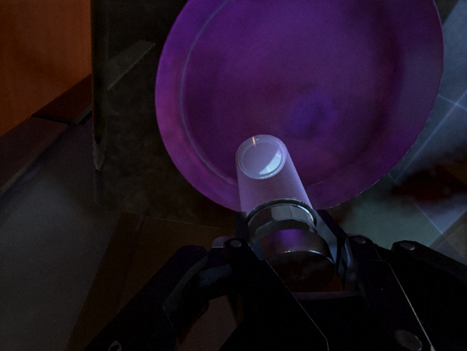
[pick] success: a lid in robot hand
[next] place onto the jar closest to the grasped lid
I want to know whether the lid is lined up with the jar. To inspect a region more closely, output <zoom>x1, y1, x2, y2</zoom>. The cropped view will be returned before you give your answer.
<zoom>240, 180, 380, 320</zoom>
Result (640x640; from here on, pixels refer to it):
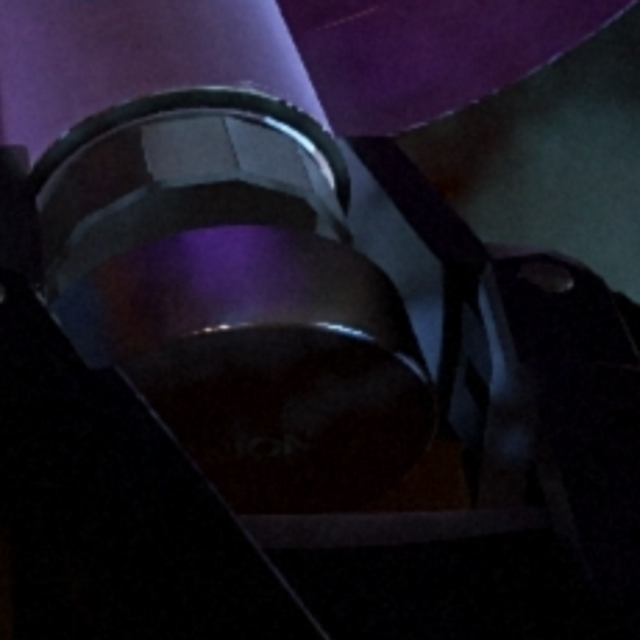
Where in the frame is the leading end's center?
(215,348)
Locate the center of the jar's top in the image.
(199,282)
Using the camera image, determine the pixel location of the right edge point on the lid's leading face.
(404,312)
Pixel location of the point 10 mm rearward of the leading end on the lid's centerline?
(233,426)
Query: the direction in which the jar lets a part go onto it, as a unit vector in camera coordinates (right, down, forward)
[-0.05, -0.58, 0.81]
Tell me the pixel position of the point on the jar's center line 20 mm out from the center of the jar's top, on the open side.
(238,429)
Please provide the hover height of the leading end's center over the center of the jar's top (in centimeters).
0.78
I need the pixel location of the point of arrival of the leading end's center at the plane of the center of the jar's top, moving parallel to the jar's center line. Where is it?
(201,295)
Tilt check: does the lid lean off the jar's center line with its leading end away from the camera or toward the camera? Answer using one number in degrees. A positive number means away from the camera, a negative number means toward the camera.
-1.7
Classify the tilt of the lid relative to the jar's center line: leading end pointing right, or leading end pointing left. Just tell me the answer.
right
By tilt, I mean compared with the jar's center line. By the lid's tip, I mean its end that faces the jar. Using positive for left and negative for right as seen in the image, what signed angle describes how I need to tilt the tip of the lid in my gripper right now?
1.8°
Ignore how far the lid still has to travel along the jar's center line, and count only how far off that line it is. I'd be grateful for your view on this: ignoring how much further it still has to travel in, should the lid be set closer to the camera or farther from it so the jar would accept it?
closer
